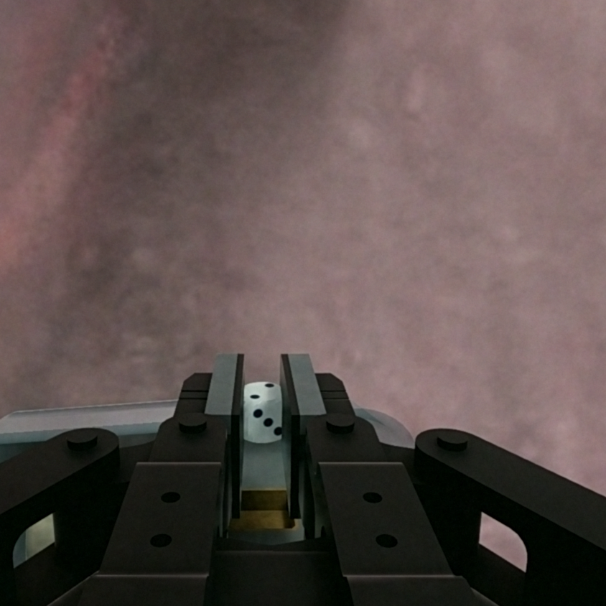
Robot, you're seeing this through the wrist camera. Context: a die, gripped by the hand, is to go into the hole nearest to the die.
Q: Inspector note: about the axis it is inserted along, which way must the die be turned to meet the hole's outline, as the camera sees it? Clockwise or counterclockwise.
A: clockwise
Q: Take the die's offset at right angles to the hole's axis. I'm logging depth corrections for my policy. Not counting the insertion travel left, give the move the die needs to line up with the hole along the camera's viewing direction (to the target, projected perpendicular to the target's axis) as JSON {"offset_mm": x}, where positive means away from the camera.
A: {"offset_mm": 9}
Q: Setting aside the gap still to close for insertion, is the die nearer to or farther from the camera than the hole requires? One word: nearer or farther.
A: nearer
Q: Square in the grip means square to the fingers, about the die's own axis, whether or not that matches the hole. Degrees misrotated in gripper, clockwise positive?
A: -14°
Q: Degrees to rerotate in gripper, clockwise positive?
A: +14°
